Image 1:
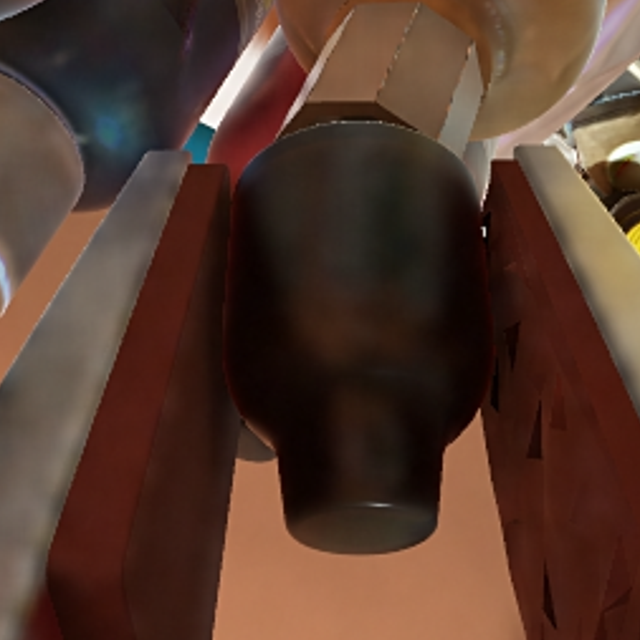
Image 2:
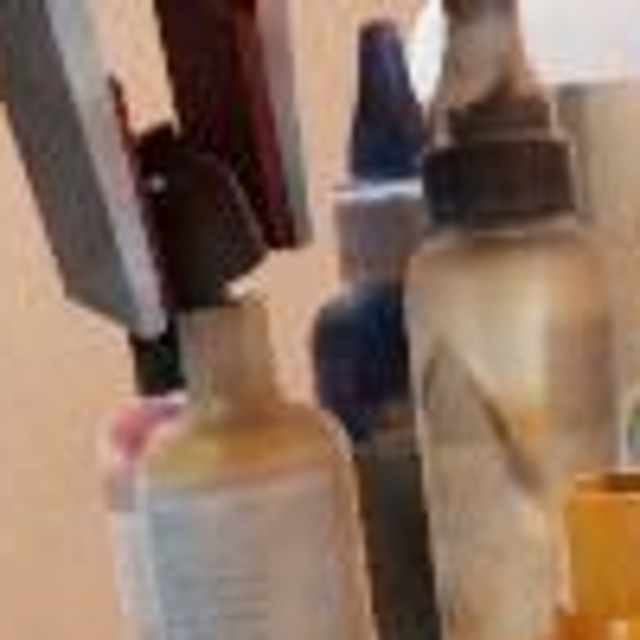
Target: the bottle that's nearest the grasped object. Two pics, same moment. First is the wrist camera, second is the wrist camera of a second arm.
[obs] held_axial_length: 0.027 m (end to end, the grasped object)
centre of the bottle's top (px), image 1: (360, 169)
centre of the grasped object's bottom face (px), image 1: (355, 205)
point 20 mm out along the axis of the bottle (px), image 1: (276, 366)
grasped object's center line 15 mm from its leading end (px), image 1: (358, 369)
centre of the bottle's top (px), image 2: (220, 303)
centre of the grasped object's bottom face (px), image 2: (212, 282)
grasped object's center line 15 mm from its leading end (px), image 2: (172, 199)
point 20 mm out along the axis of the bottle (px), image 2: (204, 180)
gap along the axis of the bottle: 3.6 mm
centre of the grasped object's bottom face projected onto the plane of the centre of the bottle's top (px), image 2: (215, 304)
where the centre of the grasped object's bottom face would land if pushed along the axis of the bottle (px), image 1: (368, 175)

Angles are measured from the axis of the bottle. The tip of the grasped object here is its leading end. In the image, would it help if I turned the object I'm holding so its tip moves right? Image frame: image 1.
Yes

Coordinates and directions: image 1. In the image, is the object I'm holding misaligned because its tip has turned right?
No

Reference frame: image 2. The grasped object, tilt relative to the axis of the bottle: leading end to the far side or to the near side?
far side

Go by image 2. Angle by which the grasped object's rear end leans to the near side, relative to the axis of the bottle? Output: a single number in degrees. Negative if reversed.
6
